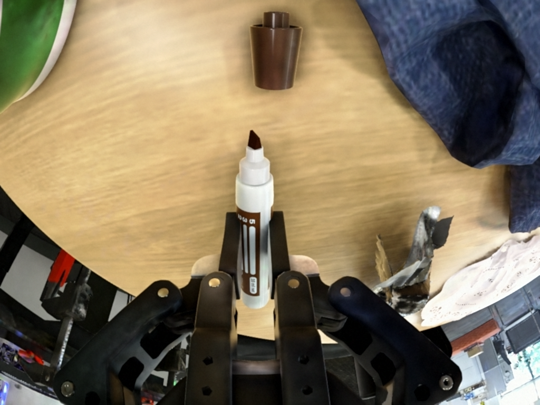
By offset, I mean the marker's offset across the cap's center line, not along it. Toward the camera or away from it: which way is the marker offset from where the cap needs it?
Toward

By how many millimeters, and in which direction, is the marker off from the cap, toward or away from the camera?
8.9 mm toward the camera

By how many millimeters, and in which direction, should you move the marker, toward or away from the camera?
8.9 mm away from the camera

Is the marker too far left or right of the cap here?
left

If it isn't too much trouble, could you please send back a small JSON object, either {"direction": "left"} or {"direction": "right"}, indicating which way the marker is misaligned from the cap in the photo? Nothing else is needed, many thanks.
{"direction": "left"}

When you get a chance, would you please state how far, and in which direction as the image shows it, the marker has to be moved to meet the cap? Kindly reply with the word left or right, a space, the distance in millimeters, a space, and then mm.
right 7.4 mm

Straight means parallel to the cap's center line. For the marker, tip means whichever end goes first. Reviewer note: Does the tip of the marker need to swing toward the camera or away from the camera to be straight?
The tip needs to swing 6° toward the camera.

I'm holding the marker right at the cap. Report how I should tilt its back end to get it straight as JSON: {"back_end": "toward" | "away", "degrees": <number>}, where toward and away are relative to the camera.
{"back_end": "away", "degrees": 6}

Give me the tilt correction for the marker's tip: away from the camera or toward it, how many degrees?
Toward the camera, 6°
